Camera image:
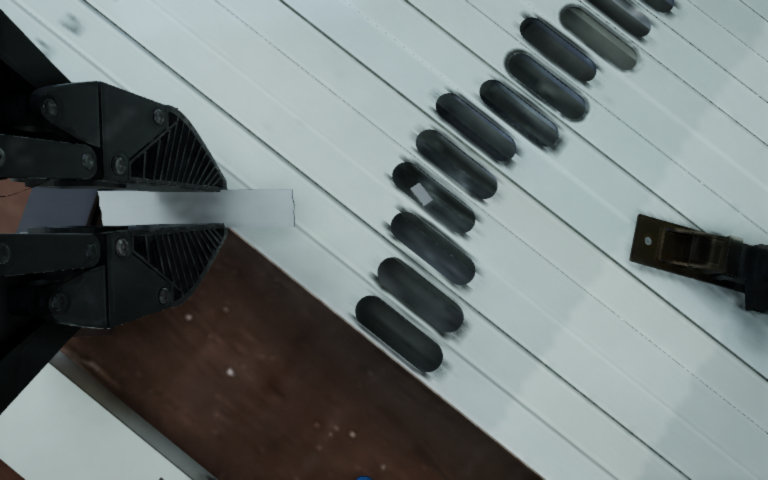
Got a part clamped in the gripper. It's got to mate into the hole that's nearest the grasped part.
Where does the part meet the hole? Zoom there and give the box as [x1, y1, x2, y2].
[20, 110, 230, 320]
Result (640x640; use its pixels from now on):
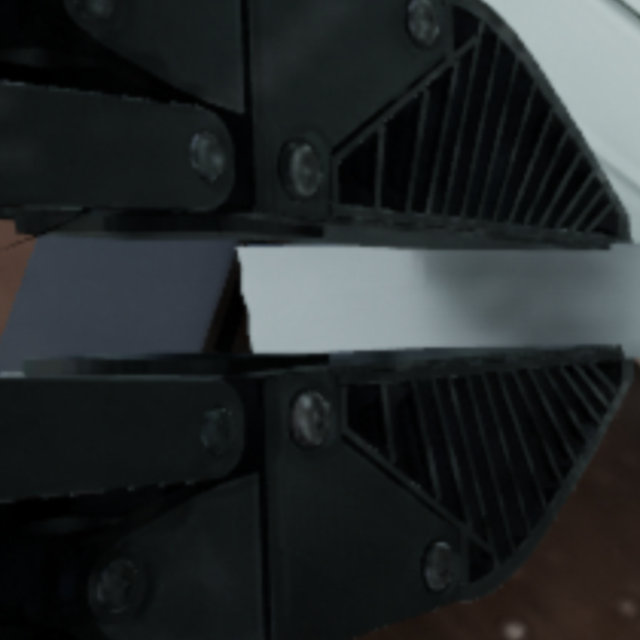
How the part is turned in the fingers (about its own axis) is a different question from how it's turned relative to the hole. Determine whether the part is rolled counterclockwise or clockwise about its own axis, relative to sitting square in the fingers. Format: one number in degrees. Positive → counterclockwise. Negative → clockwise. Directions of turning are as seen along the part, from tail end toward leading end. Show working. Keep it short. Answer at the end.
Across its leading end, its midline runs from (236, 246) to (254, 356)
Square in the fingers, that would run from (244, 245) to (247, 357)
So it's rolled about 11° counterclockwise
So: 11
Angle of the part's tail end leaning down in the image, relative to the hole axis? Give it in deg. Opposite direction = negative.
-12
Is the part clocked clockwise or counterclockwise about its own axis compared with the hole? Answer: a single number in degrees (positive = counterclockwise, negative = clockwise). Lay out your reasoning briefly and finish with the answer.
Across its leading end, its midline runs from (236, 246) to (254, 356)
Matched to the hole, that would run from (253, 247) to (238, 356)
So it's rolled about 25° counterclockwise
So: 25
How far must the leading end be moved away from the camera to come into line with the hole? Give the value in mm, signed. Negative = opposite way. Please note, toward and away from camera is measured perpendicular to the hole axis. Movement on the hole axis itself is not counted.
9.1
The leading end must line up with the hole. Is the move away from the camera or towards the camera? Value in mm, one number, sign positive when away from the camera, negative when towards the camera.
9.1
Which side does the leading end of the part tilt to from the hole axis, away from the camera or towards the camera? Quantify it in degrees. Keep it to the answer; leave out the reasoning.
10° away
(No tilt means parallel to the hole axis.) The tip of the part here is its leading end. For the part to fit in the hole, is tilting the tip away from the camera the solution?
No
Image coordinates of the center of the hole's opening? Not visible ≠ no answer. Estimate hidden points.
(242, 289)
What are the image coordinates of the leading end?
(246, 301)
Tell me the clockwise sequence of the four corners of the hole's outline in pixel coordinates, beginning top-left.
(255, 223), (270, 232), (229, 356), (213, 349)
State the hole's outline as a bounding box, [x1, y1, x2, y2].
[213, 223, 270, 356]
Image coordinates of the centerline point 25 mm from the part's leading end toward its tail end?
(435, 301)
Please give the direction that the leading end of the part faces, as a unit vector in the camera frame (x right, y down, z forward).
[-0.99, 0.00, 0.10]
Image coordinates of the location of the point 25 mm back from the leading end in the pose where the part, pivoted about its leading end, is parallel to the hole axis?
(445, 347)
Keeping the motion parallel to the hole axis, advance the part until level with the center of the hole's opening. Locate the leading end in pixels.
(203, 291)
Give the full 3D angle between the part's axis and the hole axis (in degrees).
16
